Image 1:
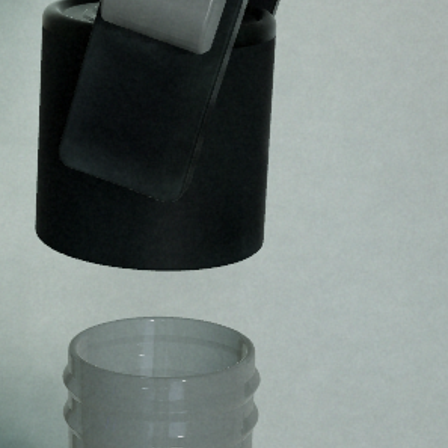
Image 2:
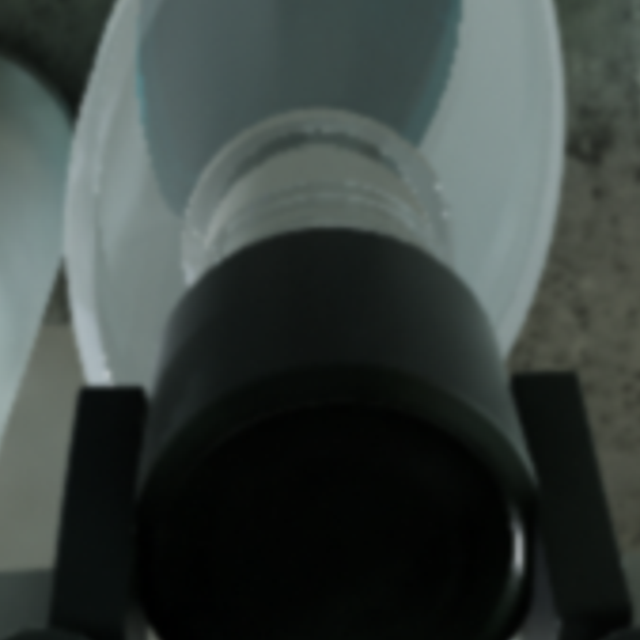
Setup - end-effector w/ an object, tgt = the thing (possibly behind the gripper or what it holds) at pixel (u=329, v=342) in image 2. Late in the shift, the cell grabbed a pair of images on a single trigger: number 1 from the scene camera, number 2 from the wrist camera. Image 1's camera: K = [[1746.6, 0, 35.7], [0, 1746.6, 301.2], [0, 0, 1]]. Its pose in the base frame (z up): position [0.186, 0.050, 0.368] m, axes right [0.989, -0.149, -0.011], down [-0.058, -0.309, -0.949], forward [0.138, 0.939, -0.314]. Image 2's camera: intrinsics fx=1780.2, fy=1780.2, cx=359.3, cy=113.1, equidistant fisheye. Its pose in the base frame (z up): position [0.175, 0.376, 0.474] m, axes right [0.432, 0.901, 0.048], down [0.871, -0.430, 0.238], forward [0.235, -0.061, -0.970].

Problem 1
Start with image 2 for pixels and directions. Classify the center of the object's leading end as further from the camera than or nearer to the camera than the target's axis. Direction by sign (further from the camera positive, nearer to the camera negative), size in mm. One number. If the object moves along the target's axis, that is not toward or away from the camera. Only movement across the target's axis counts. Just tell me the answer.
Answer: -2.4
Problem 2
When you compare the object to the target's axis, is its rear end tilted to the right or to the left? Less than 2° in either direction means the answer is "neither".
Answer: neither
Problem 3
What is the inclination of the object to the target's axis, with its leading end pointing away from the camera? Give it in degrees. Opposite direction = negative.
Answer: -3
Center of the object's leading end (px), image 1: [148, 236]
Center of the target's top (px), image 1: [161, 345]
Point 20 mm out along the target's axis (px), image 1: [162, 241]
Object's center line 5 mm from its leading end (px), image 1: [150, 209]
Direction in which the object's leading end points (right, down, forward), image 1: [-0.03, 0.94, 0.33]
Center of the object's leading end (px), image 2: [327, 388]
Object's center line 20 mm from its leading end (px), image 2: [332, 466]
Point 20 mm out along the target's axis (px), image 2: [334, 402]
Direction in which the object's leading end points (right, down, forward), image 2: [-0.05, -0.28, 0.96]
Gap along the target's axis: 21.0 mm
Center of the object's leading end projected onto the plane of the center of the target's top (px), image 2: [322, 325]
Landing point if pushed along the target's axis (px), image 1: [147, 345]
